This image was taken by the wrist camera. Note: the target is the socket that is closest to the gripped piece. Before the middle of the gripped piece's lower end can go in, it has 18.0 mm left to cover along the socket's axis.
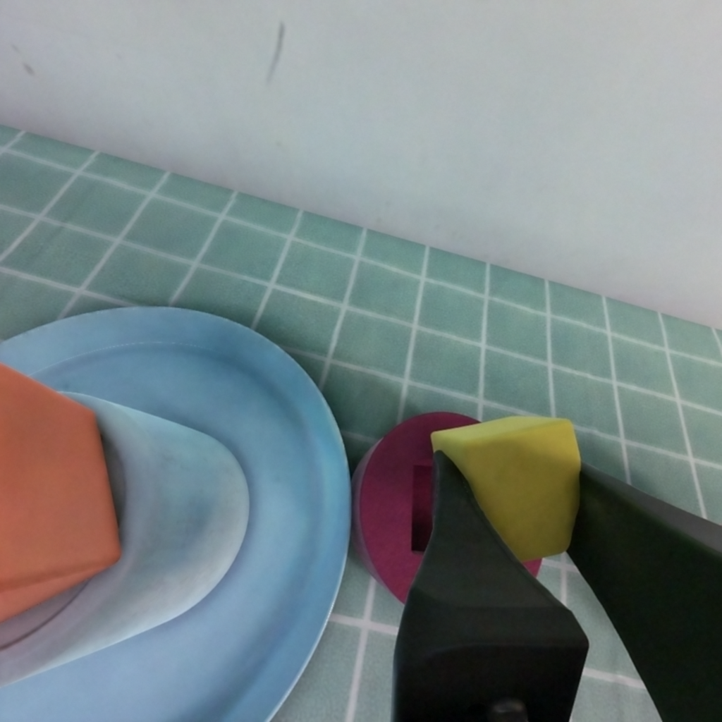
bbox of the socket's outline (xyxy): [411, 455, 502, 562]
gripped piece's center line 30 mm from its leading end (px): [527, 487]
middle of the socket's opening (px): [455, 506]
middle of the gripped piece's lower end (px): [482, 469]
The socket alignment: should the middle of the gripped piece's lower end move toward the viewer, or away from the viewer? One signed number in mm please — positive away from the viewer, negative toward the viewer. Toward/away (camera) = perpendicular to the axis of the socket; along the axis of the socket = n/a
-5
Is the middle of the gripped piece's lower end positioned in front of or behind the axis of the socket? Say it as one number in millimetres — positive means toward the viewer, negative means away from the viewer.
-5
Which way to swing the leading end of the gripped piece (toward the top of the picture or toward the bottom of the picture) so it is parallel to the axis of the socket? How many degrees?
down, 15°
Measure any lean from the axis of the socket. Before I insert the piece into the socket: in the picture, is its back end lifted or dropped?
Dropped
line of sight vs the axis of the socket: 25°
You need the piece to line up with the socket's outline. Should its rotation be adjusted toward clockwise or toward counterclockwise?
It should be adjusted toward clockwise.
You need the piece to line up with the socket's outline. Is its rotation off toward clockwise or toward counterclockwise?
It's off toward counterclockwise.
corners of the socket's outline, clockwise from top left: [412, 455], [494, 465], [502, 562], [411, 554]
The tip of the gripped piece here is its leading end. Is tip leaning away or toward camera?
away
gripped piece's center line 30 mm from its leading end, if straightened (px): [533, 457]
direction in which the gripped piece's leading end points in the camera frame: [-0.07, 0.15, 0.99]
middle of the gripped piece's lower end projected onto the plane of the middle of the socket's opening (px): [460, 474]
